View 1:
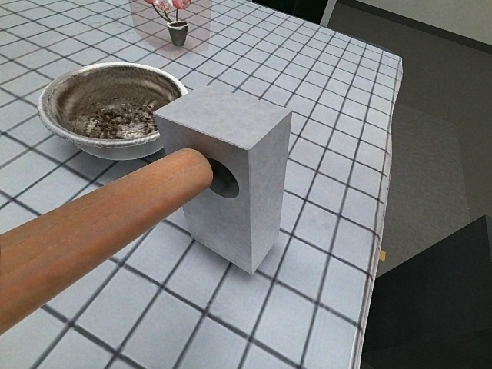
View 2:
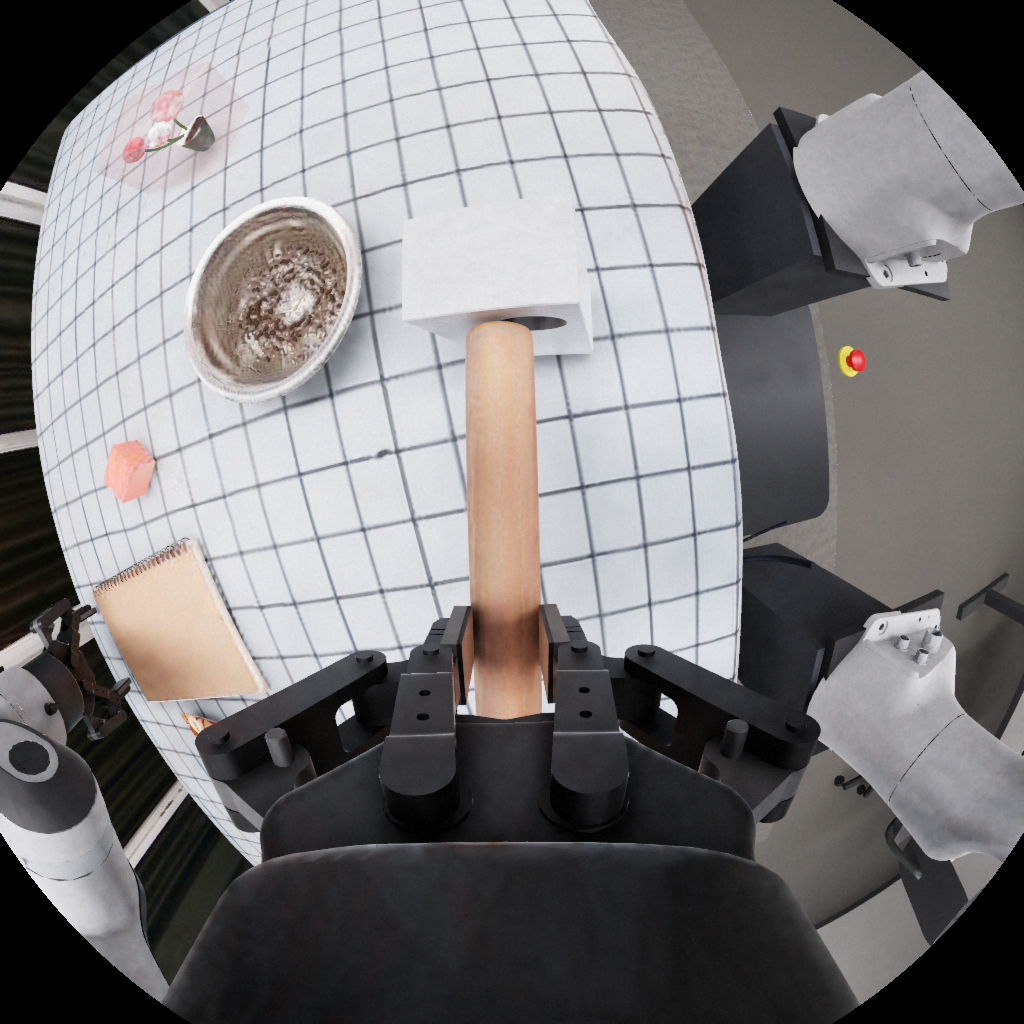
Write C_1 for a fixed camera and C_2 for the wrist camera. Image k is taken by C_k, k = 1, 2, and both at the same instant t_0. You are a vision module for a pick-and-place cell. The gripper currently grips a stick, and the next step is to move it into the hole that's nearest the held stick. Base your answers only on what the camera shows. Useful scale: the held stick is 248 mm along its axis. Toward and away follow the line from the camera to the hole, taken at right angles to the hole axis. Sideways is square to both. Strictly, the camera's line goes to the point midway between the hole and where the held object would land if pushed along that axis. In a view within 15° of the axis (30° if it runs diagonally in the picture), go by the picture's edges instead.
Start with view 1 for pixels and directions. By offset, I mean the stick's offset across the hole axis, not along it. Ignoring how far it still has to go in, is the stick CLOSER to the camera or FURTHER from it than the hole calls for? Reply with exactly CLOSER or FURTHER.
FURTHER

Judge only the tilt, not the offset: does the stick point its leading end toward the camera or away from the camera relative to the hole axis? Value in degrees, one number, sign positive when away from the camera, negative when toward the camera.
11

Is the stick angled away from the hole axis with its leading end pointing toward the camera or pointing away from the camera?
away

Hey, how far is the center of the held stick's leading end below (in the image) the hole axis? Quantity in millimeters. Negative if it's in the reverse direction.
-12.6

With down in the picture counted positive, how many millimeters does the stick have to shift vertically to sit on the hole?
12.6 mm

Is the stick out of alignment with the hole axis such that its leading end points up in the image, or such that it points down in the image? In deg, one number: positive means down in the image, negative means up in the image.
6
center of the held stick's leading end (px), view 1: (196, 167)
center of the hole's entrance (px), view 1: (217, 178)
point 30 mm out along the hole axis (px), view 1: (180, 213)
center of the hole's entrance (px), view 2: (530, 324)
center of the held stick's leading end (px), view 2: (498, 331)
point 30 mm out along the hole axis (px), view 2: (532, 394)
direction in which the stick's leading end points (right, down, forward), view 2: [-0.03, -1.00, -0.01]
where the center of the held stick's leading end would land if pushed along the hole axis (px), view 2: (498, 323)
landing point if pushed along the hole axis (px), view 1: (200, 164)
